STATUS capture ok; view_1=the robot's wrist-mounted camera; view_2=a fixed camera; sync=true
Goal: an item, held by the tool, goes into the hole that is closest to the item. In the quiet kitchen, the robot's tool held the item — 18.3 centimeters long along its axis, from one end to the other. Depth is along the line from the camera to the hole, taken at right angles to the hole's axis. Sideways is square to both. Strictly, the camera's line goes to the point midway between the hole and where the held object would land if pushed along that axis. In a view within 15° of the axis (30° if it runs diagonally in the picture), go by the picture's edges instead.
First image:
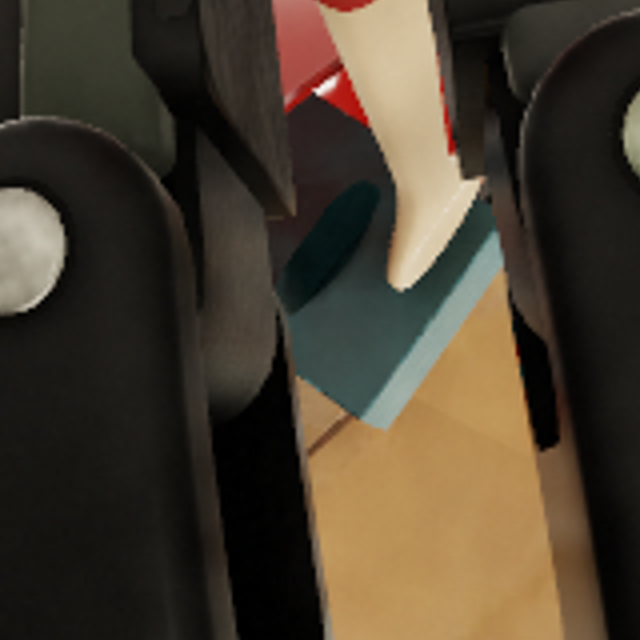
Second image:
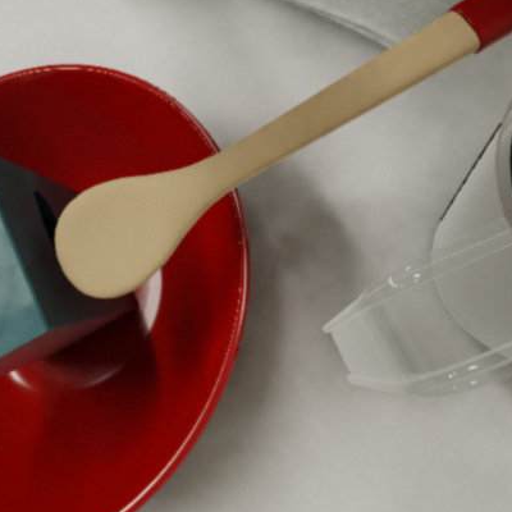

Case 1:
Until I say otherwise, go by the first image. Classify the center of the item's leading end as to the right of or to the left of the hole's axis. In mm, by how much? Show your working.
Leading end at (440, 239), hole at (328, 247)
Gap along the axis ≈ 6.4 mm
Pushed straight in, it lands at (442, 246)
Its miss has a component of 102.6 px to the right
Scale that way ≈ 4.67 px/mm
Offset = 102.6 / 4.67 = 22.0 mm
So: right, 22.0 mm
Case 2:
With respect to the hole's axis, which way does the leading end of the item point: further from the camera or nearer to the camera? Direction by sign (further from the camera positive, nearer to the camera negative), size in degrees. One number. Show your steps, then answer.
Leading end at (440, 239)
50 mm back along its center line: (422, 170)
If it were straight, that would be at (421, 163)
The difference has a component of 6.0 px nearer to the camera
At about 6.04 px/mm, that's 6.0 / 6.04 = 1.0 mm
Its back end leans asin(1.0 / 50) = 1° that way, so its leading end points further from the camera
So: 1
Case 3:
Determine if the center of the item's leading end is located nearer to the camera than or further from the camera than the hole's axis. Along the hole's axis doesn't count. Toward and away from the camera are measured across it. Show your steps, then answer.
The first image: leading end at (440, 239), hole at (328, 247)
The second image: leading end at (63, 266), hole at (57, 237)
Let g be the gap along the axis, d the offset away from the first image's camera, and s the offset to the right in the first image
s ≈ 22.0 mm
In the first image it looks -12.6 mm out along the axis: 0.29 g + 0.94 d - 0.18 s = -12.6
In the second image it looks -2.3 mm out along the axis: 0.94 g + 0.24 d - 0.25 s = -2.3
Solving: g = 6.2 mm, d = -11.1 mm
So: nearer
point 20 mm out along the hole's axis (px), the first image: (310, 223)
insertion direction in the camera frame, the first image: [0.12, 0.39, 0.91]
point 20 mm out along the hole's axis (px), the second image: (111, 206)
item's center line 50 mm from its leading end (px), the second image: (227, 169)
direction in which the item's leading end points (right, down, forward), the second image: [-0.86, 0.51, 0.03]
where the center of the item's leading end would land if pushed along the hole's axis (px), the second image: (42, 277)
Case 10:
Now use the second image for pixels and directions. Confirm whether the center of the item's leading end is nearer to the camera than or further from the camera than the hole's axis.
nearer
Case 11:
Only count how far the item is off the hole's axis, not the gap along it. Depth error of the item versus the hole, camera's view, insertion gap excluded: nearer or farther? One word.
nearer
